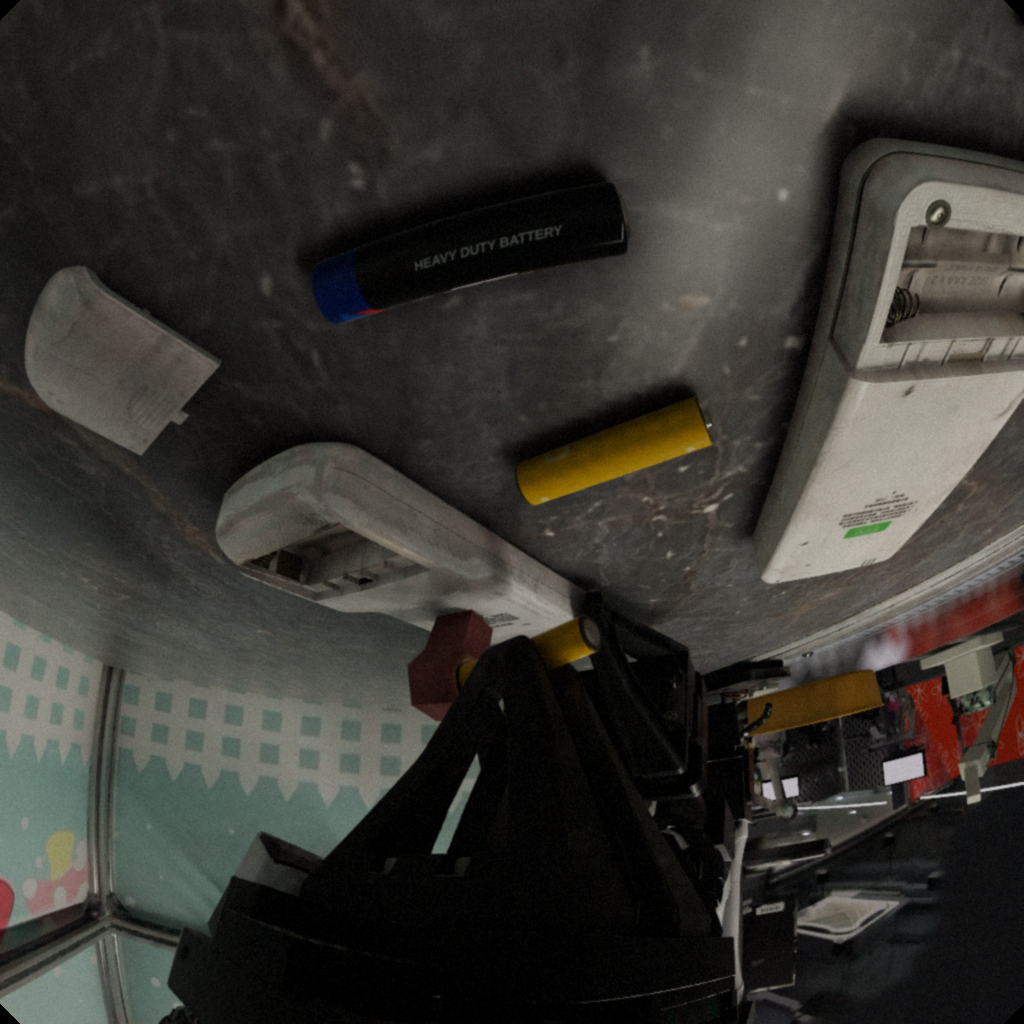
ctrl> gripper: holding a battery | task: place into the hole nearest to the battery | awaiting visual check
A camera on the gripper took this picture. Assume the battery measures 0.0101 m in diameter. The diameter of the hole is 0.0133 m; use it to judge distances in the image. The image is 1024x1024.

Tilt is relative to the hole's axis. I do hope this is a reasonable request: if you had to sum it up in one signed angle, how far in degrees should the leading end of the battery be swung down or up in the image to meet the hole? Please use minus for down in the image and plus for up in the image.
+11°
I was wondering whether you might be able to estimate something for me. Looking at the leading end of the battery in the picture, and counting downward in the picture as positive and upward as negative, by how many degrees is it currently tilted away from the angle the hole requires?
+11°
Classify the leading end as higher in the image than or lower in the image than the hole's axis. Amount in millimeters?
lower, 0.5 mm
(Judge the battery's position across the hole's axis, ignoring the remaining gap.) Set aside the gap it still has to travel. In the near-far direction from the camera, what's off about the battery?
It's too near the camera.
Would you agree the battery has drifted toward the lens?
Yes
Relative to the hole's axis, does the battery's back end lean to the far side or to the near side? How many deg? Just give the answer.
near side, 3°
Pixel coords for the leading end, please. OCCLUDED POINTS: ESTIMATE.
(467, 681)
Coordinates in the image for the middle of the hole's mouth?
(469, 679)
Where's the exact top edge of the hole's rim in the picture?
(466, 658)
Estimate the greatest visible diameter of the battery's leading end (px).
33 px
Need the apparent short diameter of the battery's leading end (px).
21 px
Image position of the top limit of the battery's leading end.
(463, 665)
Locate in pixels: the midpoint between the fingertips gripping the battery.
(527, 662)
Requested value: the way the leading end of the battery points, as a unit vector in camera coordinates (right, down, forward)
[-0.78, 0.46, 0.43]
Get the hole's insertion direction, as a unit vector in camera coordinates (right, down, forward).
[-0.84, 0.28, 0.46]
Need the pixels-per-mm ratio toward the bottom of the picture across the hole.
3.2
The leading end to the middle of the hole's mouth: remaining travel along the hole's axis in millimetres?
3.1 mm
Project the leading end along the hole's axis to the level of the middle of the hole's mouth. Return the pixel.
(459, 682)
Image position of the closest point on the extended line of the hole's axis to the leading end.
(477, 678)
